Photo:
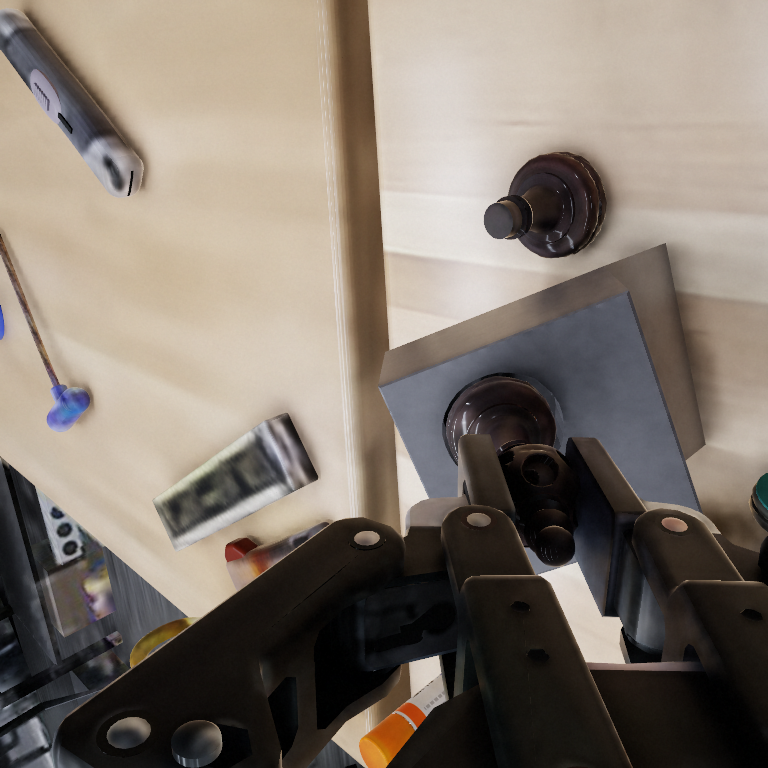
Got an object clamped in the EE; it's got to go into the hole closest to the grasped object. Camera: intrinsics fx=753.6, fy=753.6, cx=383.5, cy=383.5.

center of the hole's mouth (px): (502, 429)
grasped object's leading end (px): (498, 425)
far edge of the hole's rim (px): (514, 483)
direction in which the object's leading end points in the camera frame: [-0.03, -0.28, 0.96]
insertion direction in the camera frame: [0.06, -0.34, 0.94]
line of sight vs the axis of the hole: 24°
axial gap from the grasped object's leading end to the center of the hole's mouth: 0.0046 m
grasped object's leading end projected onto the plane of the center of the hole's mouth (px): (496, 419)
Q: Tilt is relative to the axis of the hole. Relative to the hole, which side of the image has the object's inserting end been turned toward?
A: Left
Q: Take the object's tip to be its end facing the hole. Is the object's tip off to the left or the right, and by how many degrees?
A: The left, 6°
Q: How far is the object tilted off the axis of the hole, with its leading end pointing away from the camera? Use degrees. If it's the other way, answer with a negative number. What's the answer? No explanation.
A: 2
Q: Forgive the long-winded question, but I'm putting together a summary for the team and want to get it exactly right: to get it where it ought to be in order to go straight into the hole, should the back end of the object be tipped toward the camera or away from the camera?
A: Away
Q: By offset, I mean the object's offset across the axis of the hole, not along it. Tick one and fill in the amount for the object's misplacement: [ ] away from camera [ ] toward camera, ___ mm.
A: Toward camera, 3.3 mm
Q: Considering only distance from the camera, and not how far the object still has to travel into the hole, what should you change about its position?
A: Move it farther from the camera
